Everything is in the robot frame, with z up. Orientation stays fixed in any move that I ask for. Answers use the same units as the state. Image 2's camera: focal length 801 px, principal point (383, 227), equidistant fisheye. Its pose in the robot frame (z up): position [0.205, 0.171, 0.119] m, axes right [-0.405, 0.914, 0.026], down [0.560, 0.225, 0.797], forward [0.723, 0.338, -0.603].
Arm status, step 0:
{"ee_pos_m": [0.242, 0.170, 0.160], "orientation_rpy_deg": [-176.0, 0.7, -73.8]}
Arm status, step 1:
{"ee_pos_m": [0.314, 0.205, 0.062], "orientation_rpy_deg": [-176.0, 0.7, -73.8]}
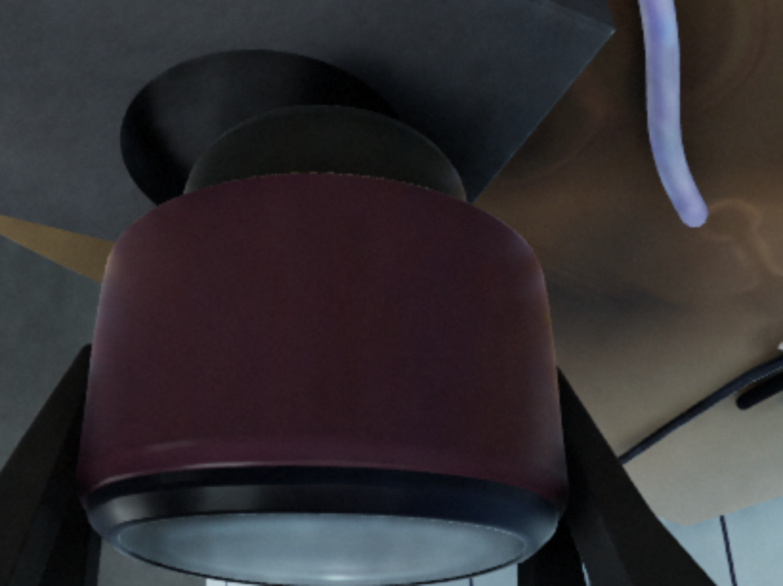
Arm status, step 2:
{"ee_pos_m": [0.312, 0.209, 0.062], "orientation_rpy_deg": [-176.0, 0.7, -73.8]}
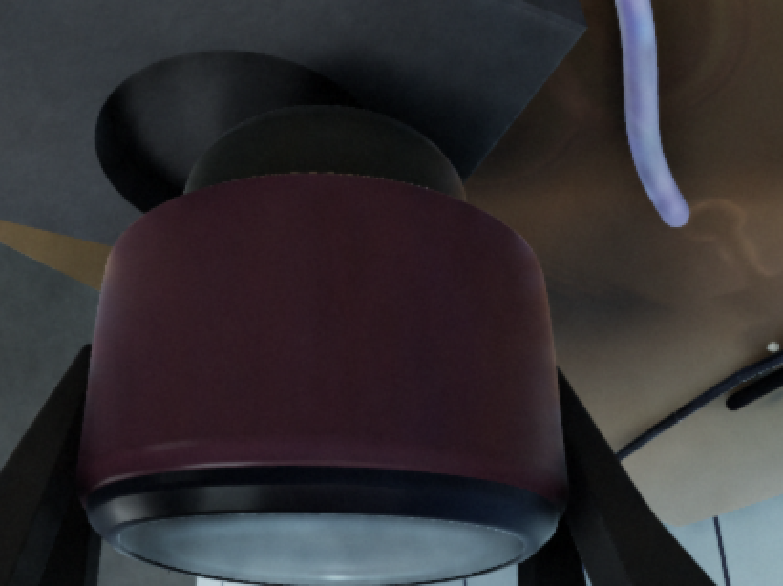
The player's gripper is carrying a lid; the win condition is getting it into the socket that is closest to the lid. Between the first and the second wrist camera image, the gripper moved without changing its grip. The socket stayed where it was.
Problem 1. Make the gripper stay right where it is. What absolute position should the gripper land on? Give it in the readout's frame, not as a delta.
[0.312, 0.209, 0.062]

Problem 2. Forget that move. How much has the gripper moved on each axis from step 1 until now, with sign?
[-0.002, 0.004, 0.000]

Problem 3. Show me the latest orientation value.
[-176.0, 0.7, -73.8]

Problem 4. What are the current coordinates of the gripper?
[0.312, 0.209, 0.062]
